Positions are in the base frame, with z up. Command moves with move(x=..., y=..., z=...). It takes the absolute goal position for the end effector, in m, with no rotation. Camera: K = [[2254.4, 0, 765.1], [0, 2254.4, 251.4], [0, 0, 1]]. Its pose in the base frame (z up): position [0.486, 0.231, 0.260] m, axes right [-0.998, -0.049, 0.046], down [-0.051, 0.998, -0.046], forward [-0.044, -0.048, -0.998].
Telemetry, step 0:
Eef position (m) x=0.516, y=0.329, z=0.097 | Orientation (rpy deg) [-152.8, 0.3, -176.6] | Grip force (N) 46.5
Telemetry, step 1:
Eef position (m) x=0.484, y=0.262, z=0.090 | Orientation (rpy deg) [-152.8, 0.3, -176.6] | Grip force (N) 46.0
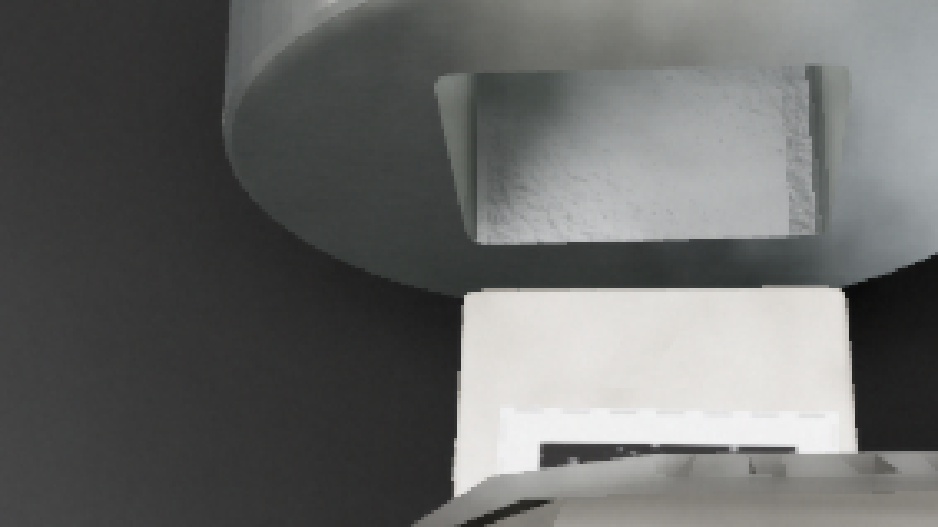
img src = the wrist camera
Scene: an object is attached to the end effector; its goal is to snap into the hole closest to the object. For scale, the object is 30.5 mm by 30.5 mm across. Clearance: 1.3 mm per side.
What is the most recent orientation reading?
[-152.8, 0.3, -176.6]
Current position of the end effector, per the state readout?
x=0.484, y=0.262, z=0.090
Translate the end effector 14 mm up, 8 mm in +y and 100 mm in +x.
move(x=0.584, y=0.270, z=0.104)
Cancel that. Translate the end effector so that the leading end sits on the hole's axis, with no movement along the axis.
move(x=0.484, y=0.260, z=0.095)
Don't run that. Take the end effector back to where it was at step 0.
move(x=0.516, y=0.329, z=0.097)
